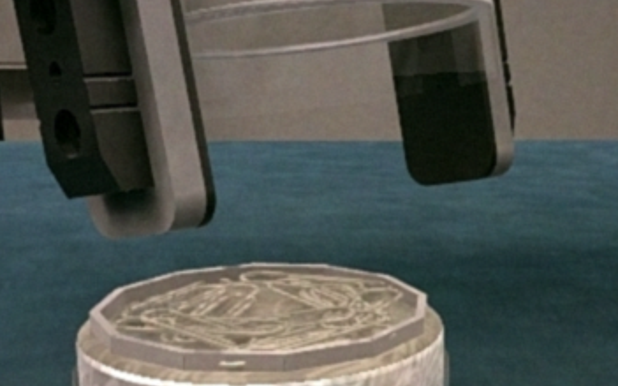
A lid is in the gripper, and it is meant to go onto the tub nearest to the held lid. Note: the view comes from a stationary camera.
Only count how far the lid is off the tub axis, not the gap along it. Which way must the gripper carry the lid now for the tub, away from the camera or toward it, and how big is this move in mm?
Toward the camera, 5.4 mm.
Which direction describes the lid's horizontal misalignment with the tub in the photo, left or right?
Right
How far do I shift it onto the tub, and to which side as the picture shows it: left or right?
9.3 mm to the left
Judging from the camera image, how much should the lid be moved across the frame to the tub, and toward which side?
9.3 mm toward the left
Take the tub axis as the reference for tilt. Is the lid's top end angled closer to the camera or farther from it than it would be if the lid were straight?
It's angled farther from the camera.
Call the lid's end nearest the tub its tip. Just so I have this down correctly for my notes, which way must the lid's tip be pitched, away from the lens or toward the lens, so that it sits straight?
Away
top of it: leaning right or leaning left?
left
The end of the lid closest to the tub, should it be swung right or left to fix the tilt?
It should be swung left.
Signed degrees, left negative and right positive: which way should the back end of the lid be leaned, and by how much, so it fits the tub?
+8°
